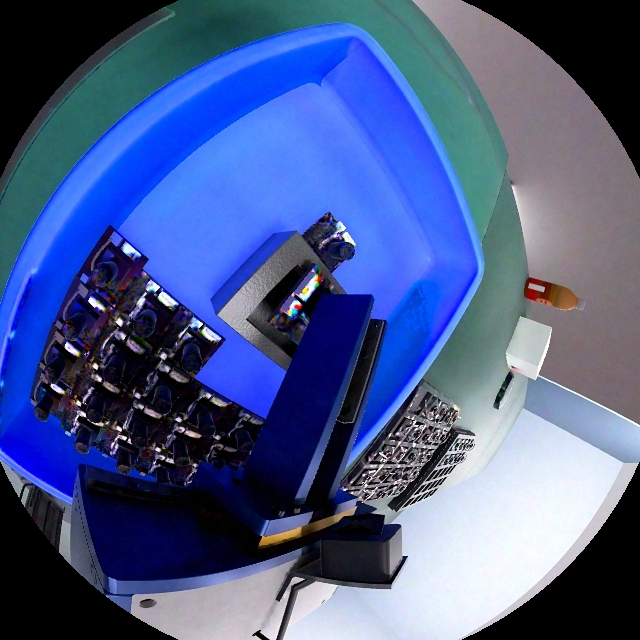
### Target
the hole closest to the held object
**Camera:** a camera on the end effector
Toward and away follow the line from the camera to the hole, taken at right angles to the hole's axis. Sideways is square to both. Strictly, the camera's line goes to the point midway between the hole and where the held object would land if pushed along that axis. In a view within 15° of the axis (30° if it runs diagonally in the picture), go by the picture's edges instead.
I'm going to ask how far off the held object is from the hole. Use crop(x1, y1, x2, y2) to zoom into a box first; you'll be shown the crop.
crop(190, 230, 380, 420)
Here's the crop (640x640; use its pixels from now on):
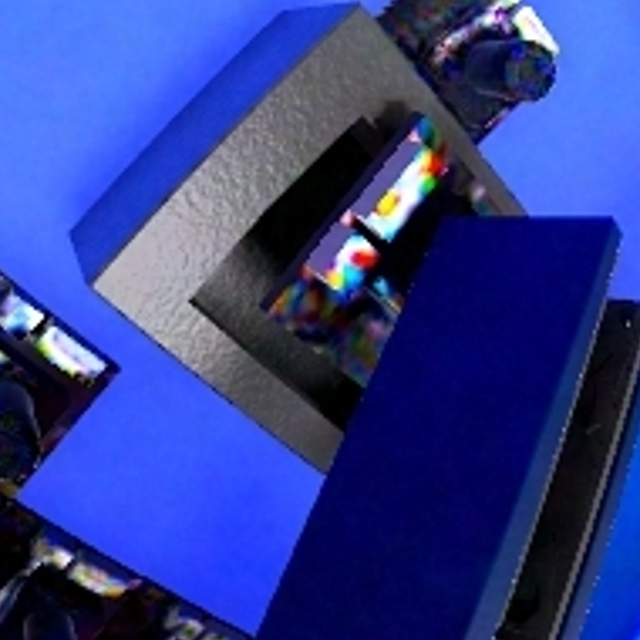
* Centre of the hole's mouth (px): [354, 284]
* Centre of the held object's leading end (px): [403, 271]
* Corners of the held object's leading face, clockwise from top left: [414, 110], [519, 245], [394, 410], [257, 306]
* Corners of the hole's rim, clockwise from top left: [360, 111], [498, 273], [351, 439], [184, 299]
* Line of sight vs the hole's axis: 28.6°
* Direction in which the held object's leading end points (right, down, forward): [-0.63, -0.36, 0.69]
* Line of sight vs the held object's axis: 43.5°
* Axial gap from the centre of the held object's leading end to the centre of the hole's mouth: 5.4 mm

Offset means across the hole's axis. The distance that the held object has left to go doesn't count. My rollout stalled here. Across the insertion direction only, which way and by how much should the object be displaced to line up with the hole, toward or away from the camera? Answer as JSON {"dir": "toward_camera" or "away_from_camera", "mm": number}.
{"dir": "toward_camera", "mm": 3.7}

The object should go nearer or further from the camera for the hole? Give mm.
Nearer, 3.7 mm.

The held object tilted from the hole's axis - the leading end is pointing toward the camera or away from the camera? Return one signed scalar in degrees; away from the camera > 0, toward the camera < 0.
-12.3

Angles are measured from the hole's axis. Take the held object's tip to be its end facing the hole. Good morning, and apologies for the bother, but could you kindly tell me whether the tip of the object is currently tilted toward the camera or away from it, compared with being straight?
Toward

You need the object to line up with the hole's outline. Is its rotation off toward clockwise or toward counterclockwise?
It's off toward counterclockwise.

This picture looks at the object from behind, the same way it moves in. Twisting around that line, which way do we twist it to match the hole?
Clockwise.
